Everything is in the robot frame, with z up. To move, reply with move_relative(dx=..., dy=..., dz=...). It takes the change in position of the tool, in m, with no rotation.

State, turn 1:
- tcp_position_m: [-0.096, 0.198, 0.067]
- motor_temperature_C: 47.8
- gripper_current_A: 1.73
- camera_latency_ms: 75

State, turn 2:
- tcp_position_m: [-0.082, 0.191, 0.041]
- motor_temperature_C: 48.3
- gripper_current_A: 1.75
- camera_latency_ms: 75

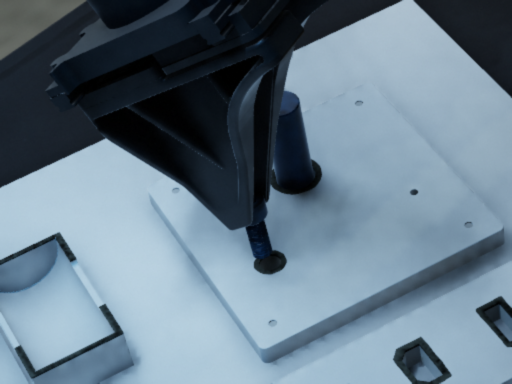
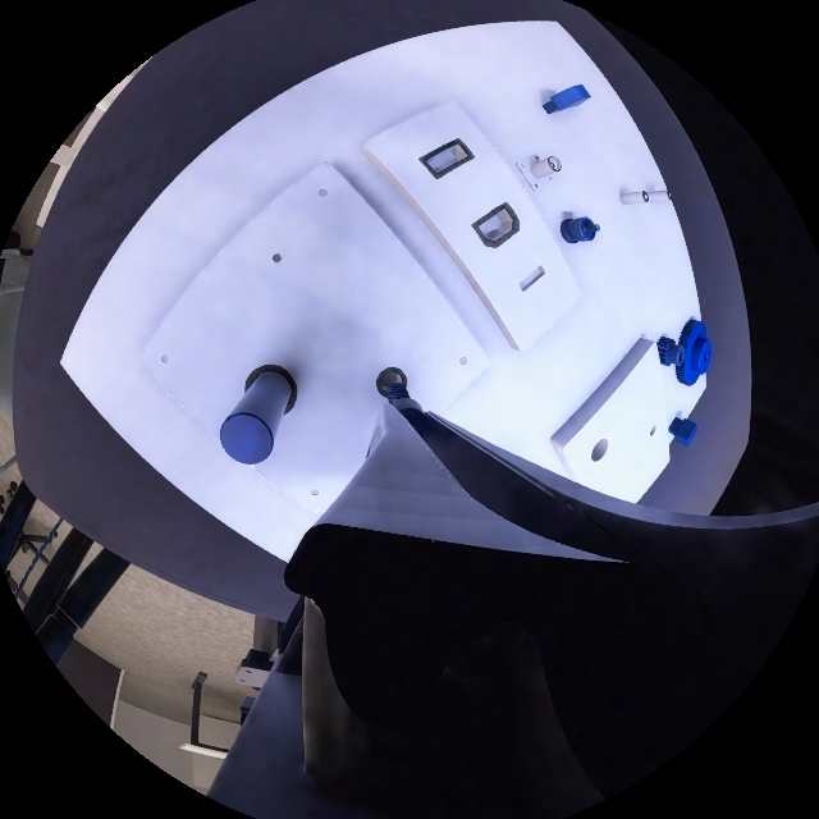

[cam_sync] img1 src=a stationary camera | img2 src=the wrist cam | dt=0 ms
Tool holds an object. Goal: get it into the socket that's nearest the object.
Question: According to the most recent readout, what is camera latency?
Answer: 75 ms
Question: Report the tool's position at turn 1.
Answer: [-0.096, 0.198, 0.067]
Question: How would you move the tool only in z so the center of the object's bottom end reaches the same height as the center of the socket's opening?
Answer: move_relative(dx=0.000, dy=0.000, dz=-0.006)
